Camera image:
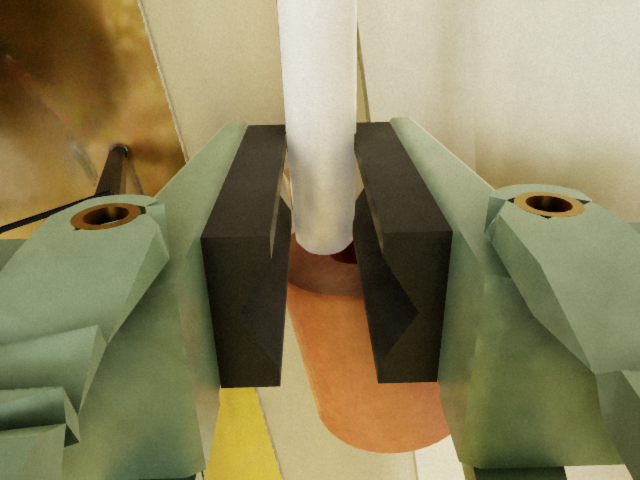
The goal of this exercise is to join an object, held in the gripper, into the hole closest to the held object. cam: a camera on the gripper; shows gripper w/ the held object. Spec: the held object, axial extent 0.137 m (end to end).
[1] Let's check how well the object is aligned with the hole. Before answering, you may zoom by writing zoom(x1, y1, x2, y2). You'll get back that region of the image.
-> zoom(190, 0, 500, 310)
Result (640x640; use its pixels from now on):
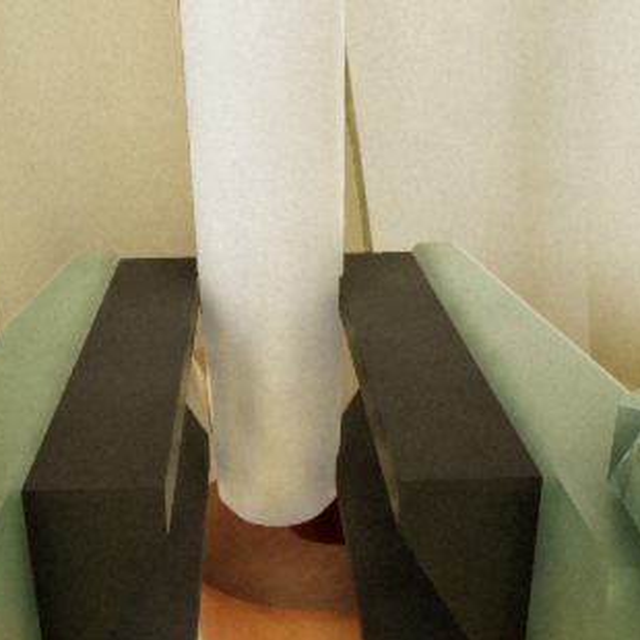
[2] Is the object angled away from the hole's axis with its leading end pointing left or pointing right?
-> Left
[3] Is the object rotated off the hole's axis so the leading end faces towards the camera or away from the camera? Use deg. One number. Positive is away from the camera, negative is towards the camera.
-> 5.4
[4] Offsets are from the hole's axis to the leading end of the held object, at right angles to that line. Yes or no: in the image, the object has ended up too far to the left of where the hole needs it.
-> Yes
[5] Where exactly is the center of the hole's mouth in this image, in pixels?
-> (363, 499)
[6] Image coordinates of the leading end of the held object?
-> (279, 499)
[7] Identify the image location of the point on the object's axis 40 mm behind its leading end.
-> (264, 83)
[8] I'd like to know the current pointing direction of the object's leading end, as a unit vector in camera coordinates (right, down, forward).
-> [0.04, 0.84, 0.54]
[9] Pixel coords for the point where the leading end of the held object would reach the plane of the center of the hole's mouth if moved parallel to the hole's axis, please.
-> (282, 515)
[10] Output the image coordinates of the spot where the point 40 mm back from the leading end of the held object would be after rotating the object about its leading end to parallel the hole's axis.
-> (184, 87)
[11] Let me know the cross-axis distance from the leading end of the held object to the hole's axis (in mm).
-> 8 mm
